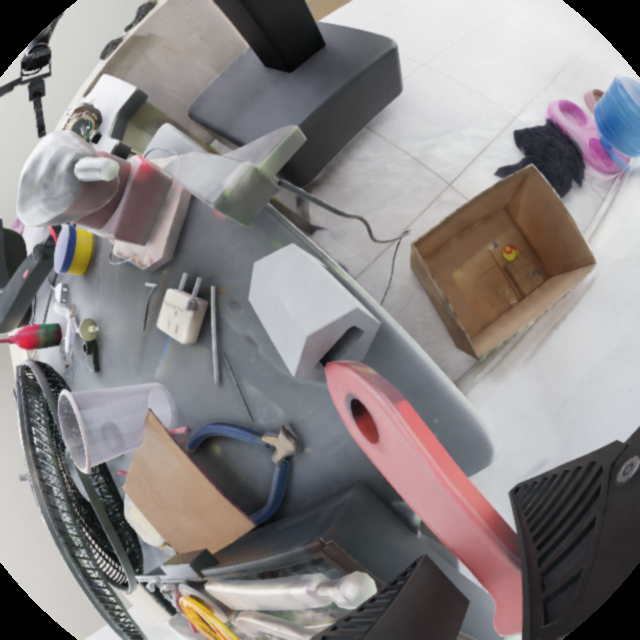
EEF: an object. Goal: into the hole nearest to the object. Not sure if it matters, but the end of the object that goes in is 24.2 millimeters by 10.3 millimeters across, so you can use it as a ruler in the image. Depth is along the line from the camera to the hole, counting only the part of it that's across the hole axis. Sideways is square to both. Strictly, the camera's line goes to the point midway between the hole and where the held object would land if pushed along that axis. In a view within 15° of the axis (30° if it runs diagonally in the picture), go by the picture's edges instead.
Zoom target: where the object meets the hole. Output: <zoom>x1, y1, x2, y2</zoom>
<zoom>260, 330, 490, 560</zoom>
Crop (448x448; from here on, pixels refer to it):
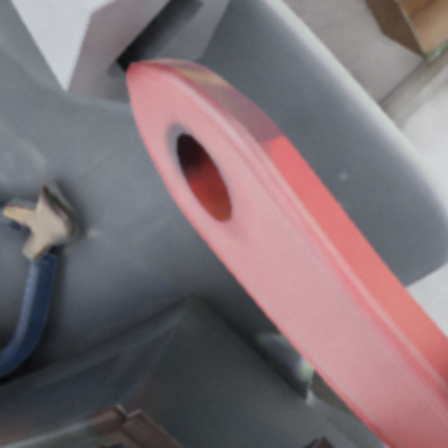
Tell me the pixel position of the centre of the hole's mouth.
(154, 38)
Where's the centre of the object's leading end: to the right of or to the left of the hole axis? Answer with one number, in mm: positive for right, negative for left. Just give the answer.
-5.6
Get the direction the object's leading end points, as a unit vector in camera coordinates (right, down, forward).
[-0.49, -0.56, 0.67]
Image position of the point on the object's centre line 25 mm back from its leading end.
(208, 149)
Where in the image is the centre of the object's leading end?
(142, 65)
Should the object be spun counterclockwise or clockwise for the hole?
Clockwise
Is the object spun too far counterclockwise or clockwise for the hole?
Counterclockwise
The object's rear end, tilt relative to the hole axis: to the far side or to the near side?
Near side
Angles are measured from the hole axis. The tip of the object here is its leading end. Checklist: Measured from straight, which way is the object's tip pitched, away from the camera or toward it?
The tip is pitched 4° away from the camera.
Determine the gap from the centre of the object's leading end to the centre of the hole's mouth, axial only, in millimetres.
3.2 mm
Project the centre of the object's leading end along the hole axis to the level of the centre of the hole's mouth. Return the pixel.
(134, 54)
